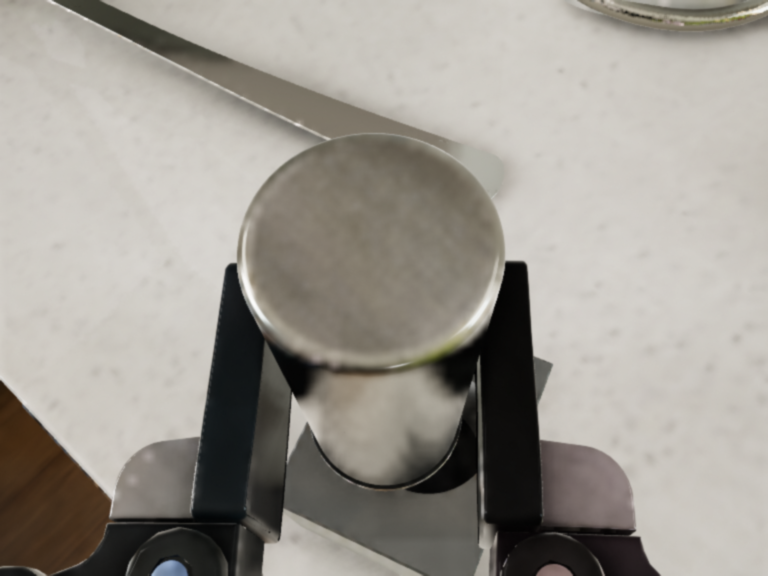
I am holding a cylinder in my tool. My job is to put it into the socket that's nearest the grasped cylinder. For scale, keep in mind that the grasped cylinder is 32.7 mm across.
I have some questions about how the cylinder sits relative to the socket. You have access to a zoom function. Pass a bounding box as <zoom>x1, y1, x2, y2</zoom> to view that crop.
<zoom>190, 120, 630, 560</zoom>
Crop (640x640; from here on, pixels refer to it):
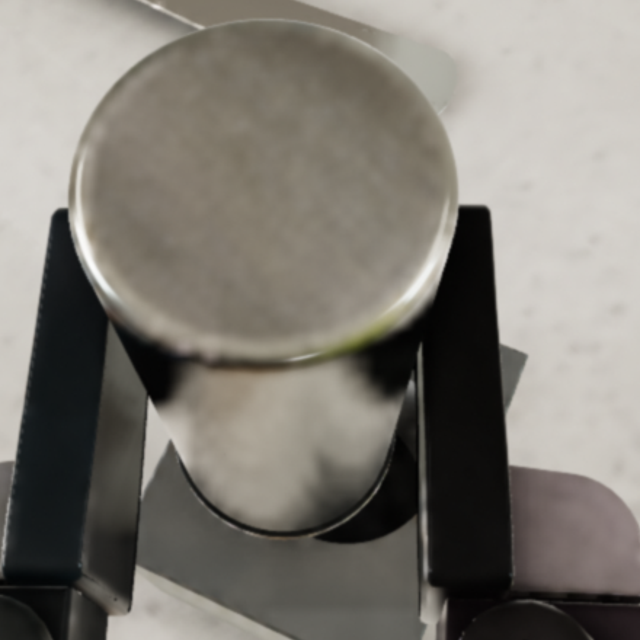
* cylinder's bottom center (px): (284, 428)
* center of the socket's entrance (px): (344, 444)
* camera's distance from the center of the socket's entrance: 18.7 cm
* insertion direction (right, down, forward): [0.04, 0.41, 0.91]
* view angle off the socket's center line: 13.5 degrees
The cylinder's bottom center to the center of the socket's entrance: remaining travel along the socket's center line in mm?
Hard to tell when looking along the axis: probably 21 to 41 mm. A side view would help.
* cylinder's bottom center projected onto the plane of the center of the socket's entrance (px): (289, 467)
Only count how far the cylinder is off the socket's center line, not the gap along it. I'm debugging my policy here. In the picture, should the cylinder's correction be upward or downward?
Upward
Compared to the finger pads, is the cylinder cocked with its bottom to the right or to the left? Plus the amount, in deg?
left, 2.7 degrees
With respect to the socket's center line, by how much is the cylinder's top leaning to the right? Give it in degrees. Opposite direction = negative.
0.7
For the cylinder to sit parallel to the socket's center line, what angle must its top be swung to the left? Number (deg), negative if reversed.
0.7
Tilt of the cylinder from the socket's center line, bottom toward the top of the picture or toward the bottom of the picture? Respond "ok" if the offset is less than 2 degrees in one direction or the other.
ok
